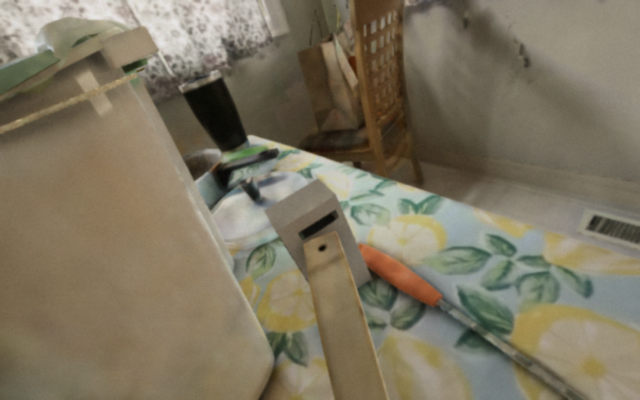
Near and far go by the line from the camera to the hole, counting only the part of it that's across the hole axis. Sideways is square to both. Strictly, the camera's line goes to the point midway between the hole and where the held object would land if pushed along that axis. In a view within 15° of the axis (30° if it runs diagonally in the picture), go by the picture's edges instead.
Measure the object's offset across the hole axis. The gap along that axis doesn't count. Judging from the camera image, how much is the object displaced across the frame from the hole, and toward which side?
5.7 mm toward the left
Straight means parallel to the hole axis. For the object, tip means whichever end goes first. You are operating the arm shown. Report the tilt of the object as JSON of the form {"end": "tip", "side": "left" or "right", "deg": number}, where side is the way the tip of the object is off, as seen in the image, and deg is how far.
{"end": "tip", "side": "right", "deg": 15.2}
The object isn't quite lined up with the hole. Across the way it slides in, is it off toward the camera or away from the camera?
away
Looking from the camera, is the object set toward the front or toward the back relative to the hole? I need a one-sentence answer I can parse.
It is set toward the back.
